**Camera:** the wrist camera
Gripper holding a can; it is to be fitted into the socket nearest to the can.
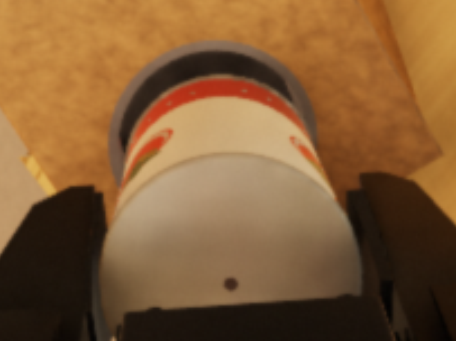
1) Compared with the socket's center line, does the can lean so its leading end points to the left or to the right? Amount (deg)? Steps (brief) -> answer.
Leading end at (221, 168)
50 mm back along its center line: (228, 259)
If it were straight, that would be at (250, 259)
The difference has a component of 21.0 px to the left
At about 5.46 px/mm, that's 21.0 / 5.46 = 3.8 mm
Its back end leans asin(3.8 / 50) = 4° that way, so its leading end points to the right
Answer: 4° right
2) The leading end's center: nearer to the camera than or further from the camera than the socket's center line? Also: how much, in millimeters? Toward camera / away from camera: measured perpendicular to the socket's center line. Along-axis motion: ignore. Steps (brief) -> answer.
Leading end at (221, 168), socket at (213, 143)
Gap along the axis ≈ 9.9 mm
Pushed straight in, it lands at (216, 155)
Its miss has a component of 12.1 px further from the camera
Scale that way ≈ 3.82 px/mm
Offset = 12.1 / 3.82 = 3.2 mm
Answer: 3.2 mm further
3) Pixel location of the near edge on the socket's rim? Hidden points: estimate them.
(185, 55)
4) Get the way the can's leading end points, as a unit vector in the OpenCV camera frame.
[-0.01, -0.18, 0.98]
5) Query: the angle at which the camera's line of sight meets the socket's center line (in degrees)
19
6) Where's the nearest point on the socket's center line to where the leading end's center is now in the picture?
(218, 156)
